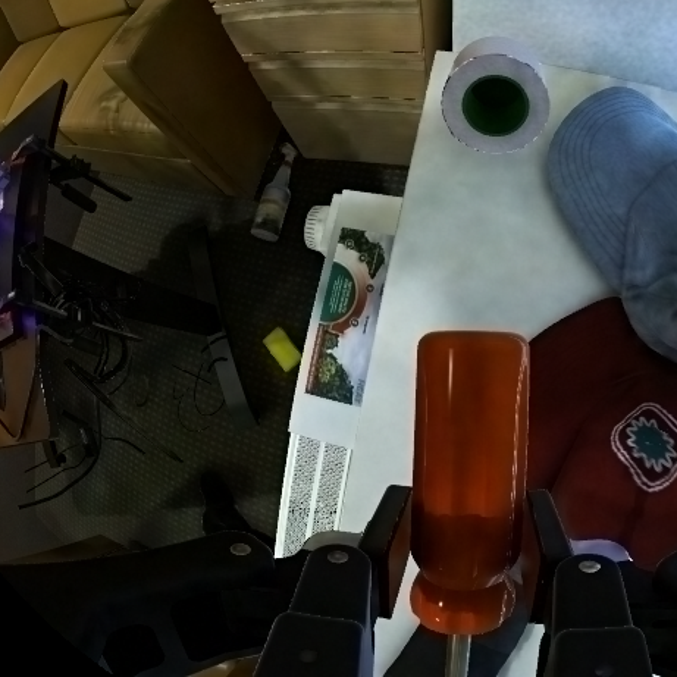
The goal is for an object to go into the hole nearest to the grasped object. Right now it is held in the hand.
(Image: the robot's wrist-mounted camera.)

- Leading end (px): (473, 332)
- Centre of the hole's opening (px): (495, 106)
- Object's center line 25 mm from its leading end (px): (471, 424)
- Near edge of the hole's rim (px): (496, 78)
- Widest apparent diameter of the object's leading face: 101 px
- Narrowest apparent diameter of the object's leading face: 5 px
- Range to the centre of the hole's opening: 22.9 cm
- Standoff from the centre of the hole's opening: 151.7 mm
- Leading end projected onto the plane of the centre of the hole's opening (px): (492, 105)

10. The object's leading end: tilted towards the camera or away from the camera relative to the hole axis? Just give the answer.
Towards

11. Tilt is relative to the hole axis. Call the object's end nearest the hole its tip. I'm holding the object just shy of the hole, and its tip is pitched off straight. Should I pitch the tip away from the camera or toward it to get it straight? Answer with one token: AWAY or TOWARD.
AWAY
